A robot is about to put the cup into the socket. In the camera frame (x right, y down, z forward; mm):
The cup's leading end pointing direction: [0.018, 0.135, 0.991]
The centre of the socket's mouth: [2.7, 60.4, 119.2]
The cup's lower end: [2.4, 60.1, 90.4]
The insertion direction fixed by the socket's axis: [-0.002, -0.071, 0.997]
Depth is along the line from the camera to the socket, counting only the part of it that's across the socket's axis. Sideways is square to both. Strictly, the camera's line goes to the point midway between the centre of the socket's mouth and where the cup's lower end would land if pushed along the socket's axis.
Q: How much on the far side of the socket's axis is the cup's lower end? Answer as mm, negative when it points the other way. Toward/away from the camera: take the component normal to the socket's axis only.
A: -2.4
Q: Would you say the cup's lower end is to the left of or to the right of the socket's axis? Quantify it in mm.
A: 0.3 mm left
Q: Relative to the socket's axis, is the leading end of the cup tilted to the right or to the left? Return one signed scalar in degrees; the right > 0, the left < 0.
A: 1
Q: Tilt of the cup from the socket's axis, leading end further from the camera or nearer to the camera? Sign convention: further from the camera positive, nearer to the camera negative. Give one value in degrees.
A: 12
